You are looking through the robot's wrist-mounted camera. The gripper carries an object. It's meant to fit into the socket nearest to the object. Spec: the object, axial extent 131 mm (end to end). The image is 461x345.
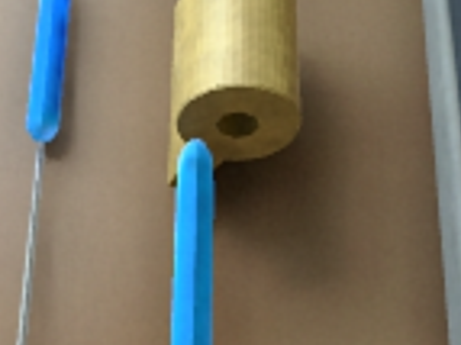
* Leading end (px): (196, 145)
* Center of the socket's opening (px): (237, 125)
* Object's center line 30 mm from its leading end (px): (192, 299)
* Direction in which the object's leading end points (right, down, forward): [0.08, -0.82, 0.57]
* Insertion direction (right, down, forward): [0.07, -0.85, 0.52]
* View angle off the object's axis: 51°
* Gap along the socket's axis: 4.4 mm
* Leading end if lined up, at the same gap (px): (237, 146)
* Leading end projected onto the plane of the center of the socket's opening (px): (196, 123)
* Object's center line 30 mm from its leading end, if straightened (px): (192, 305)
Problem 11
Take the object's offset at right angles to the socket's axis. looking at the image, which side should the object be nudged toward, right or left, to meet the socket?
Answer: right
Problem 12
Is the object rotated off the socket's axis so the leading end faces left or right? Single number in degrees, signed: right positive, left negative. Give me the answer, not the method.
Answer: 0
